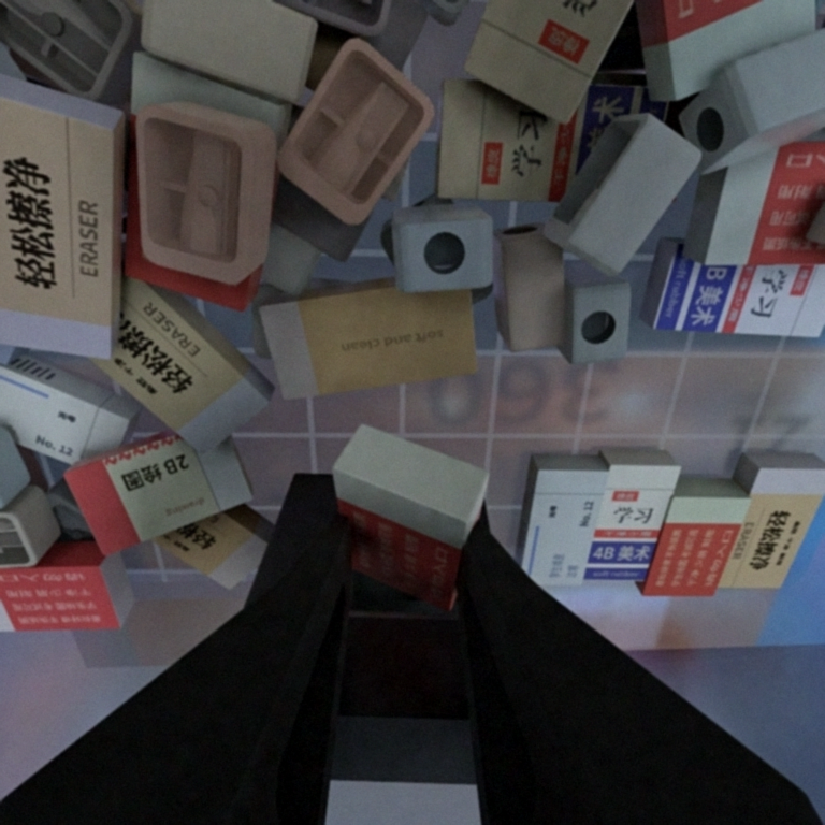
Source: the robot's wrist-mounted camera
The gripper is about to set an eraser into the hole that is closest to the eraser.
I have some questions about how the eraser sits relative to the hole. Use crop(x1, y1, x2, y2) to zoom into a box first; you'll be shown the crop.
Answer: crop(230, 310, 570, 650)
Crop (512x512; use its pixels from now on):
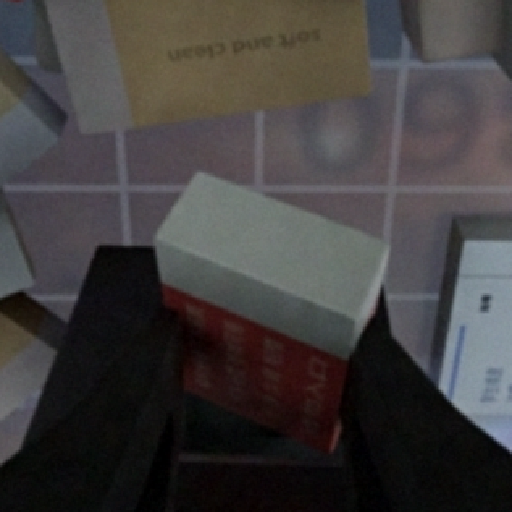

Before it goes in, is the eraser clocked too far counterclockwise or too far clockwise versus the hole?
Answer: clockwise
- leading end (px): [267, 389]
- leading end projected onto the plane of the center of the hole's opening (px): [266, 420]

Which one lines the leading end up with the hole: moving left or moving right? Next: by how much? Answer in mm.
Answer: right, 0.2 mm
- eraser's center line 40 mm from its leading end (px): [271, 256]
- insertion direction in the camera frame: [-0.03, 0.89, 0.45]

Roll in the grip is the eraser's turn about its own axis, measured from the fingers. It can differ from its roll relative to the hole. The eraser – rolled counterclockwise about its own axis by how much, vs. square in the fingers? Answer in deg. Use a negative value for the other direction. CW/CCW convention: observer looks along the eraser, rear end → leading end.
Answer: -25
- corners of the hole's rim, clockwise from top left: [183, 385], [354, 390], [361, 458], [172, 452]
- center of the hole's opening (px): [267, 420]
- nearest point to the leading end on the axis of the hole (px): [268, 388]
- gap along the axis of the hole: 7.0 mm

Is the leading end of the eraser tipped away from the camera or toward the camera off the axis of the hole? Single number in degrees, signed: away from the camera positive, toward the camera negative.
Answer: 23

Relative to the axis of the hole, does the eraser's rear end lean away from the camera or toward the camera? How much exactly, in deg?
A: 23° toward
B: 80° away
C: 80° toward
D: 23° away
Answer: A
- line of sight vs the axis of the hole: 45°
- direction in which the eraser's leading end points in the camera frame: [-0.02, 0.64, 0.77]

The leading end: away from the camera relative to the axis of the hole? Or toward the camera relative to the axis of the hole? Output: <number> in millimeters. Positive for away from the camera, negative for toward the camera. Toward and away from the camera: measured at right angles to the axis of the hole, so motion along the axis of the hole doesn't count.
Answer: -0.1
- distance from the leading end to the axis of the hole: 0.3 mm
